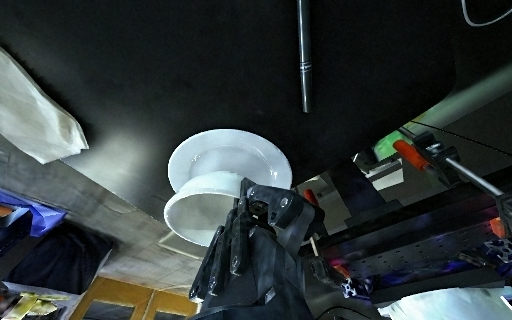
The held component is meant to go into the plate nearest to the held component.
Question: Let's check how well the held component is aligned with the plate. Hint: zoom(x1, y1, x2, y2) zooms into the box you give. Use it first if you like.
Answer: zoom(120, 50, 350, 280)
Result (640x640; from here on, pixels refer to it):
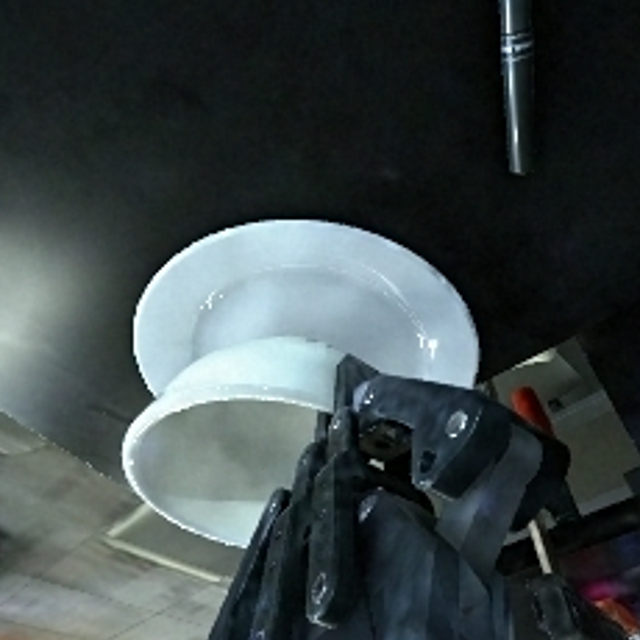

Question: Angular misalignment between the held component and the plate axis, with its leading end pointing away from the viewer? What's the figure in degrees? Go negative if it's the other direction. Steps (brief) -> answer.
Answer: If it were straight, the held component would be seen about 48° from end-on
It's seen about 49° from end-on
Its tail end leans 49 - 48 = 1° away from the viewer, so its leading end points toward the viewer
Answer: -1

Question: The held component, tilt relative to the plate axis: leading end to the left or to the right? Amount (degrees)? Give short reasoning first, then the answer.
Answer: Leading end at (296, 383)
50 mm back along its center line: (279, 462)
If it were straight, that would be at (283, 462)
The difference has a component of 3.9 px to the left
At about 2.15 px/mm, that's 3.9 / 2.15 = 1.8 mm
Its tail end leans asin(1.8 / 50) = 2° that way, so its leading end points to the right
Answer: right, 2°
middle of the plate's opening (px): (310, 374)
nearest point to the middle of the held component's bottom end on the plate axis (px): (309, 381)
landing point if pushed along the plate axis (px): (298, 375)
